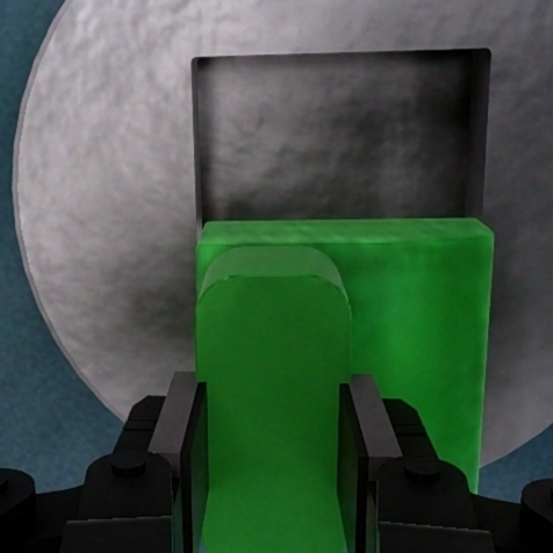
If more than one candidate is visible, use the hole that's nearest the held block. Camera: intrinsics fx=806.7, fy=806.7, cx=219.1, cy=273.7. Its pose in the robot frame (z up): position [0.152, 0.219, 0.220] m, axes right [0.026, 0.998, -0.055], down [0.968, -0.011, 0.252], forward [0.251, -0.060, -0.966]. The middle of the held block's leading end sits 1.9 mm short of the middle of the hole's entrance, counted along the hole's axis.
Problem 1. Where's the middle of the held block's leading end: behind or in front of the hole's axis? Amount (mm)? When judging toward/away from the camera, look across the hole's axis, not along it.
34 mm behind

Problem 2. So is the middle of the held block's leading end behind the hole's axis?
yes

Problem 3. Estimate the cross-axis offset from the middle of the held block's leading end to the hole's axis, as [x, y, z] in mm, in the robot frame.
[-35.6, -0.1, 0.0]

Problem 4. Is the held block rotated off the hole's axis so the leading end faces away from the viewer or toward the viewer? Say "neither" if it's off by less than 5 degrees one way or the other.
neither

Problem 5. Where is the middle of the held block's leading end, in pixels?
[337, 350]

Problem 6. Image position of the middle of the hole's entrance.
[337, 204]

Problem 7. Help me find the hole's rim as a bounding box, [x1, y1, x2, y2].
[190, 47, 491, 344]

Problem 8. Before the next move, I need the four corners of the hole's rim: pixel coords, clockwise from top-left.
[190, 56], [491, 47], [475, 342], [200, 344]

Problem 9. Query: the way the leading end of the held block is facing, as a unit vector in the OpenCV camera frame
[0.06, -0.25, 0.97]

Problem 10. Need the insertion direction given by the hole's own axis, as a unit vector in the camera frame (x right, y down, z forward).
[0.06, -0.25, 0.97]

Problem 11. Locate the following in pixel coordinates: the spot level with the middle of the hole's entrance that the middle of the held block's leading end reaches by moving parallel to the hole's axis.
[336, 347]

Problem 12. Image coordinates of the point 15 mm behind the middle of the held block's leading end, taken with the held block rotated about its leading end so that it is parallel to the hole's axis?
[343, 373]
